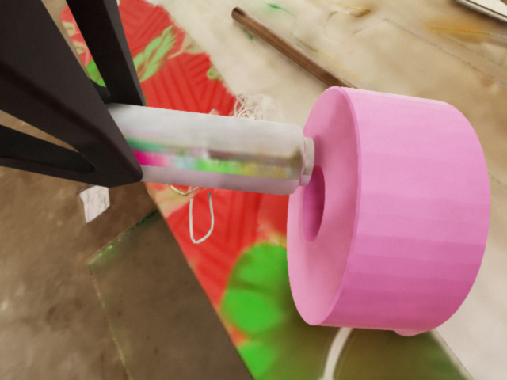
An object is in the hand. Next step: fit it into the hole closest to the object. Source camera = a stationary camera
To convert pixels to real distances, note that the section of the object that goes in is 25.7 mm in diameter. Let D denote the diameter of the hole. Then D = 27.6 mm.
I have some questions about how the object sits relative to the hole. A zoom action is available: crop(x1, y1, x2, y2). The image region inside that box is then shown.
crop(90, 0, 390, 300)
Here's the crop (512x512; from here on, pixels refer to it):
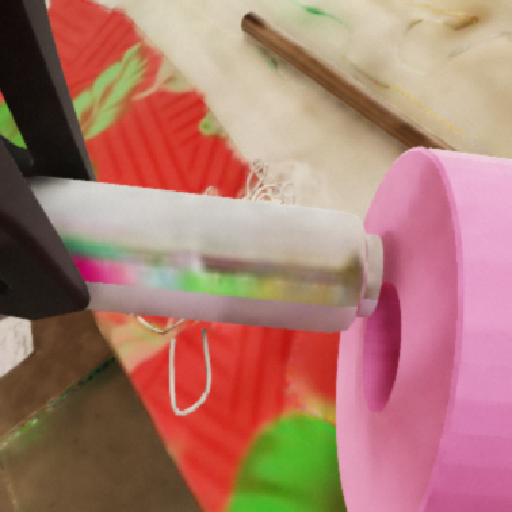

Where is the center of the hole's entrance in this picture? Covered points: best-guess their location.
(379, 347)

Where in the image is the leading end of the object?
(371, 276)

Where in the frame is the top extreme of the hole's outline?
(387, 281)

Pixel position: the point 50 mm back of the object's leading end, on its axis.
(133, 251)

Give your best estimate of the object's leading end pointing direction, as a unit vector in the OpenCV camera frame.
[0.99, 0.10, 0.11]

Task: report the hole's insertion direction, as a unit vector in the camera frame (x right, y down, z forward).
[0.99, 0.10, 0.12]

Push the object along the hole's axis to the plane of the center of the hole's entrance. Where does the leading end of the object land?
(381, 277)

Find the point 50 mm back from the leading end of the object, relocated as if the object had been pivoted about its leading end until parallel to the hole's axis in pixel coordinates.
(133, 248)

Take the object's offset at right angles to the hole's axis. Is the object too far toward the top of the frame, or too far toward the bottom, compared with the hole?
Too far toward the top

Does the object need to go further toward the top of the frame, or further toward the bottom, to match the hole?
Further toward the bottom

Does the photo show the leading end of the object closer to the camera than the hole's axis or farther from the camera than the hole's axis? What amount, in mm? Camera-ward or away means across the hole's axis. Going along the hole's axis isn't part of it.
Farther, 4.7 mm

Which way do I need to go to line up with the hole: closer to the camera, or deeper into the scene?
Closer to the camera.
